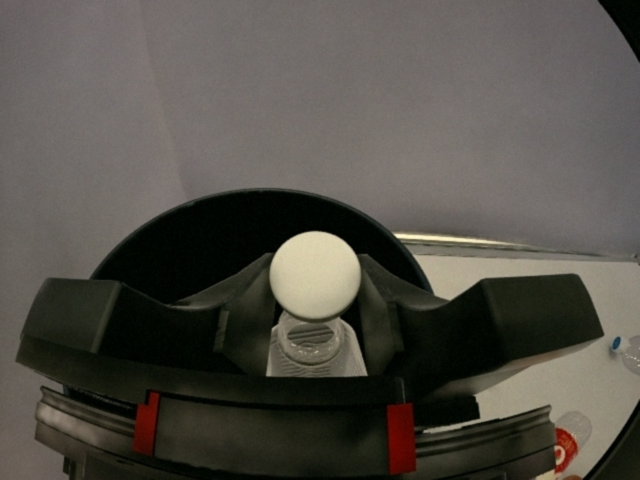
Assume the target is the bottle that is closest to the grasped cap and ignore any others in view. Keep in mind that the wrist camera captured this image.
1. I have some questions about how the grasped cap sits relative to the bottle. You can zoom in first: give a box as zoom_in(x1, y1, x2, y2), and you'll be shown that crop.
zoom_in(200, 220, 400, 420)
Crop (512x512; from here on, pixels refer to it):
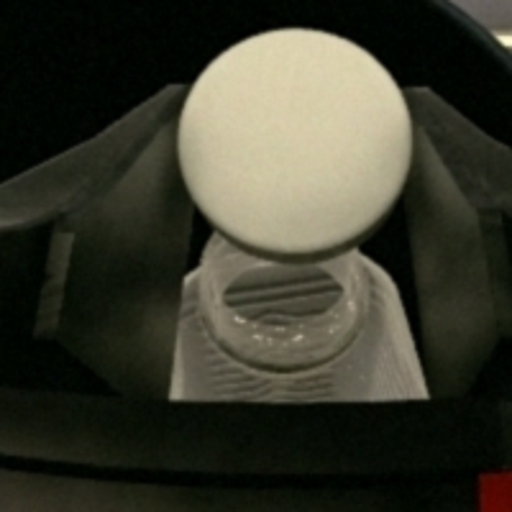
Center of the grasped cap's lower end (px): [296, 155]
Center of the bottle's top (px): [280, 261]
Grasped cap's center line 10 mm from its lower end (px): [294, 139]
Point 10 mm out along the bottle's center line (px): [279, 237]
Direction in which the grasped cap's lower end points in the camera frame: [0.01, 0.39, 0.92]
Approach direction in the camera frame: [0.00, 0.72, 0.69]
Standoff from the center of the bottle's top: 40 mm
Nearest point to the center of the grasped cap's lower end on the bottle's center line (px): [274, 147]
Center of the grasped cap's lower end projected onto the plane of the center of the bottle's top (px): [299, 268]
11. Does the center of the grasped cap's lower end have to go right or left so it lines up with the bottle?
Left
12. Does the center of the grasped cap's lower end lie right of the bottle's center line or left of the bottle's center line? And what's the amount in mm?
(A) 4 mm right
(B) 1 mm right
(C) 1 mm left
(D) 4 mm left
A
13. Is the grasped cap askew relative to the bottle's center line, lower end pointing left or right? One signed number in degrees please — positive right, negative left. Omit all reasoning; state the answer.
2
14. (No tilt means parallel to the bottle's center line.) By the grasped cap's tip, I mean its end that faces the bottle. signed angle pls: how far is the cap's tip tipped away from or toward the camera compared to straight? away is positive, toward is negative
+23°
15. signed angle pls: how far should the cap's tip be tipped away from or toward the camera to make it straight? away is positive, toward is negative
-23°
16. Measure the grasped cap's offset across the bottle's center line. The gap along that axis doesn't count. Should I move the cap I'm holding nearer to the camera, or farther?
I should move it farther.
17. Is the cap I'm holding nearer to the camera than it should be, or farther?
It's nearer than it should be.
